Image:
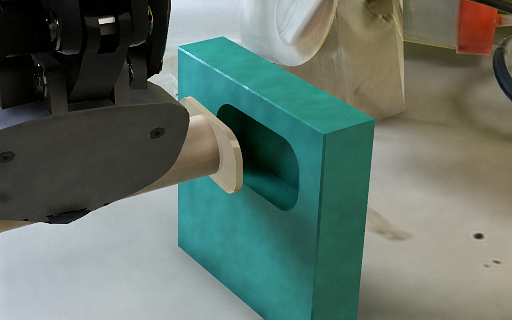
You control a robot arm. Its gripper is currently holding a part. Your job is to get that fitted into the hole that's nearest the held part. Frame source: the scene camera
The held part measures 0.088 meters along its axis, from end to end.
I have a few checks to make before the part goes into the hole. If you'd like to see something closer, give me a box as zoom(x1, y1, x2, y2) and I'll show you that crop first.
zoom(120, 60, 340, 280)
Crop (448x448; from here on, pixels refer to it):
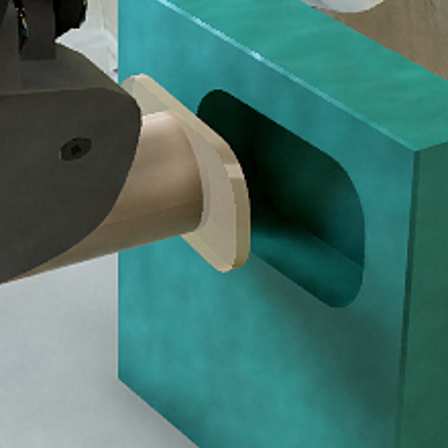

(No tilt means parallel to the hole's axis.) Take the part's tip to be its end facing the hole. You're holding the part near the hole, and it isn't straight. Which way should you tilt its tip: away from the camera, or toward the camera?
away

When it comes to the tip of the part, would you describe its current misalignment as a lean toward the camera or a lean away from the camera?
Toward

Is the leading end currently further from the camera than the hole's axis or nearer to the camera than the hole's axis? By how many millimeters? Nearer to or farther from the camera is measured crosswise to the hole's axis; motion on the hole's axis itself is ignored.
12.5 mm further

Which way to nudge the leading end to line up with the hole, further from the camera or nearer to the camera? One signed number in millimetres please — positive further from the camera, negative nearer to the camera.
-12.5

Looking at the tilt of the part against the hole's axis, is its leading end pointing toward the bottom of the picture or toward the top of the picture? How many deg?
1 deg down

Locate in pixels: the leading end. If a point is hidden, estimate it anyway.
(188,169)

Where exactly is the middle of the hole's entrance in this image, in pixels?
(275,196)

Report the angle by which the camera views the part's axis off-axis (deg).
67

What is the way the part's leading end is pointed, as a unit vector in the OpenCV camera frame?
[0.88, -0.24, 0.42]

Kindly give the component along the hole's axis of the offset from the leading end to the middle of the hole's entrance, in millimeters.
5.5

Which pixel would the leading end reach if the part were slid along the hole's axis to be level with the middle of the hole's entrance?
(218,160)

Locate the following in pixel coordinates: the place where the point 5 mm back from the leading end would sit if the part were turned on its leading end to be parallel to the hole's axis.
(160,177)
